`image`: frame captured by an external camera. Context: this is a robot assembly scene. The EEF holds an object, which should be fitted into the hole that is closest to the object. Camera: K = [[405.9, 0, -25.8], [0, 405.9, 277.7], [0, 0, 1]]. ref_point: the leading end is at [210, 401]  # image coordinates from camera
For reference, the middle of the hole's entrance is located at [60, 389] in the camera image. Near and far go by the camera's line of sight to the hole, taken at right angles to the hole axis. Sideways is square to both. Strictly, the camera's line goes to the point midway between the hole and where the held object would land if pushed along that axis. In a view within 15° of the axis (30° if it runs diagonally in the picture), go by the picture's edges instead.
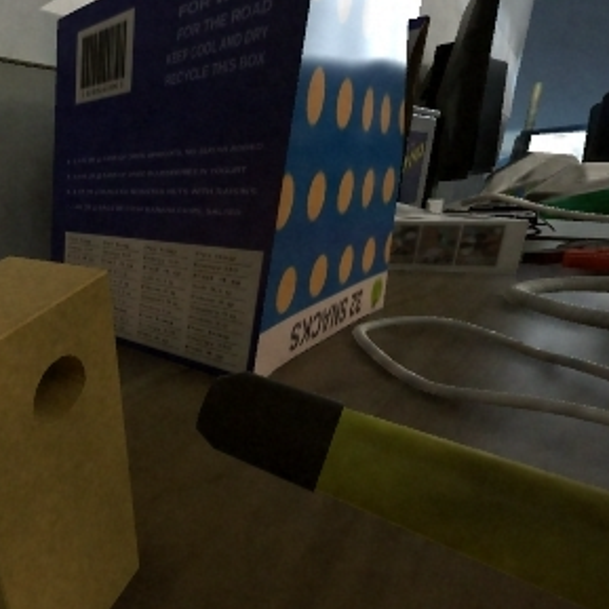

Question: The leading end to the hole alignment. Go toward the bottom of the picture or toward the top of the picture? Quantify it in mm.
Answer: 7 mm down
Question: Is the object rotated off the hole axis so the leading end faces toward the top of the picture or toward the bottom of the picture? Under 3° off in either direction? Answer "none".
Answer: up
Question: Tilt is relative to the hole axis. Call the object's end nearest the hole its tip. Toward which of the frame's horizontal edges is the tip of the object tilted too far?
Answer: Toward the top edge
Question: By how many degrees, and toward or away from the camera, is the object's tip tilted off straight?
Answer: 7 degrees, toward the camera.
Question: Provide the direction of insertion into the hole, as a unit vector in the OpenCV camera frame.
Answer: [-0.63, -0.14, 0.77]
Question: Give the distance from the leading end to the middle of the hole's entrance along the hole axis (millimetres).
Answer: 25
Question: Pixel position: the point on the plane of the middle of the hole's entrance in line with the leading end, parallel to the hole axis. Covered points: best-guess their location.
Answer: [70, 352]
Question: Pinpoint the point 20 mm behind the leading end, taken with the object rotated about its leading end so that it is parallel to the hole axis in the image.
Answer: [408, 469]
